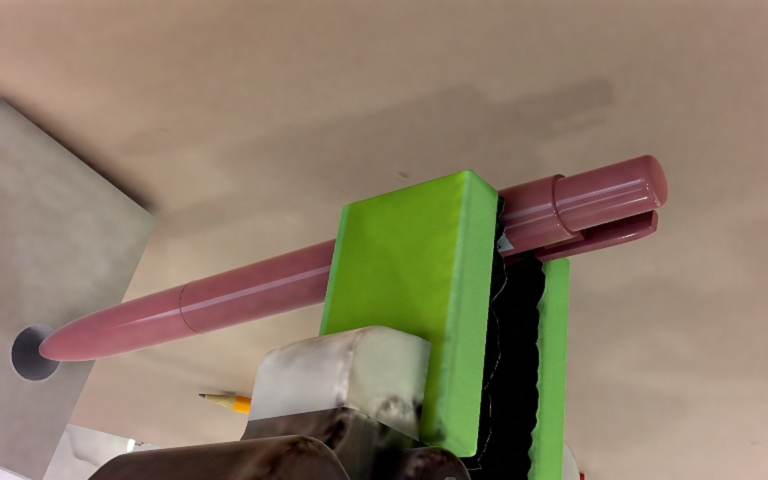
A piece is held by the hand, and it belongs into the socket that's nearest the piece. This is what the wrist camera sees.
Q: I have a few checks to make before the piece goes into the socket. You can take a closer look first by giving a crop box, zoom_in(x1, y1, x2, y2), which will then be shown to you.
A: zoom_in(0, 270, 180, 450)
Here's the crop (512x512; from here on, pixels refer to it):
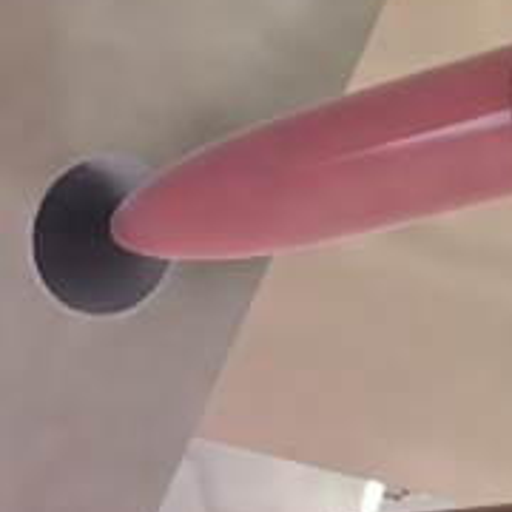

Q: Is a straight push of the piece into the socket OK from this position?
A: Not yet. Tilt the piece's tail end 8° down in the image and 3° farther from the camera, pivoting on its leading end. Move the piece 1.7 mm farther from the camera. Then guide it straight in.
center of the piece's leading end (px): (128, 227)
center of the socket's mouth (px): (105, 236)
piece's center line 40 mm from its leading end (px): (435, 142)
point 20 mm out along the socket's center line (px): (255, 233)
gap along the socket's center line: 5.8 mm
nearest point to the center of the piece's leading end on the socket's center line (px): (147, 235)
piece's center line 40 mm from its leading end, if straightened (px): (459, 219)
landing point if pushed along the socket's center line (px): (86, 228)
